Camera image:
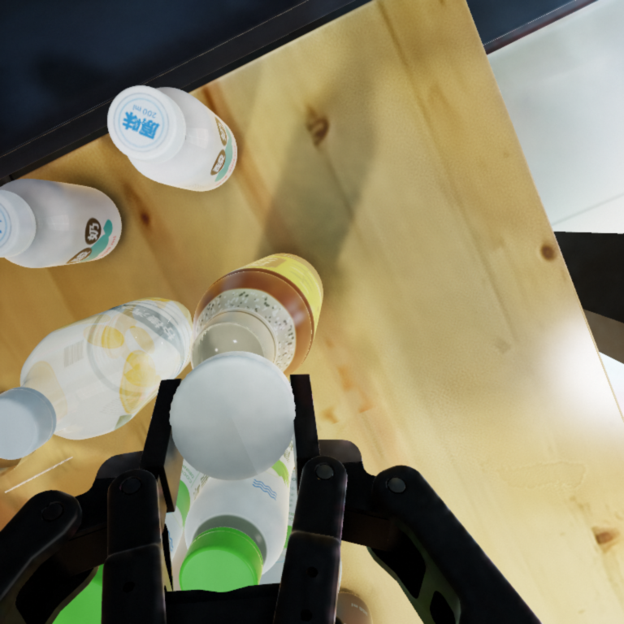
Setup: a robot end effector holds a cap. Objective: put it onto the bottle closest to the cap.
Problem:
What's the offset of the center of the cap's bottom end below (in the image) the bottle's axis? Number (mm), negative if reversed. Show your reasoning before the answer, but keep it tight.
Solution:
Leading end at (237,409), bottle at (228,358)
Gap along the axis ≈ 39.4 mm
Pushed straight on, it lands at (256,374)
Its miss has a component of 15.7 px toward the bottom of the picture
Scale that way ≈ 2.36 px/mm
Offset = 15.7 / 2.36 = 6.7 mm
=> 6.7

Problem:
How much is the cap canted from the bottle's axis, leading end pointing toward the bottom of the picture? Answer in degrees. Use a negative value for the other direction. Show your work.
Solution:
Leading end at (237,409)
10 mm back along its center line: (234,415)
If it were straight, that would be at (230,420)
The difference has a component of 5.4 px toward the top of the picture
At about 3.02 px/mm, that's 5.4 / 3.02 = 1.8 mm
Its rear end leans asin(1.8 / 10) = 10° that way, so its leading end points toward the bottom of the picture
=> 10

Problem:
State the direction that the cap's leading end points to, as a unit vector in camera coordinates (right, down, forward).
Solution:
[-0.05, 0.01, 1.00]

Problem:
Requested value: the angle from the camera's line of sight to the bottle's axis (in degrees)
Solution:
20 degrees
